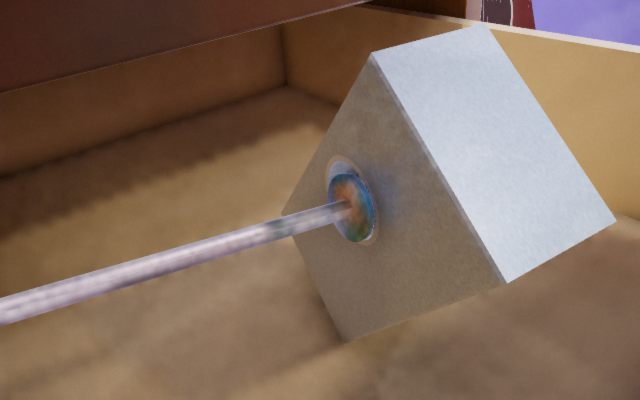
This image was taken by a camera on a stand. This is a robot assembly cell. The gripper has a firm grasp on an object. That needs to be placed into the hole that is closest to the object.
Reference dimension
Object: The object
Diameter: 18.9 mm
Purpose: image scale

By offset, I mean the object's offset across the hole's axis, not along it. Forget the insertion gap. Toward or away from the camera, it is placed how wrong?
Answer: Too much toward the camera
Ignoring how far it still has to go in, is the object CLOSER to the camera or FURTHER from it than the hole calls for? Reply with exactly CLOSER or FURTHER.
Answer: CLOSER
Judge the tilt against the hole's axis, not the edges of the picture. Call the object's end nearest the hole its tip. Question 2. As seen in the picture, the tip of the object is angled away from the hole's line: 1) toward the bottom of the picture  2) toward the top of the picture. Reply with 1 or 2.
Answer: 1
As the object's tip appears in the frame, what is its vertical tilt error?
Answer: Tip tilted down
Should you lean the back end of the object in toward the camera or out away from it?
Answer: away
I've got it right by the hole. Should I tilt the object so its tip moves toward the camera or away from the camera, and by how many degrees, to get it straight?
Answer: Tip toward the camera, 7°
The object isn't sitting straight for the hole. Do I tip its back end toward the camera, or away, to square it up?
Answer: Away
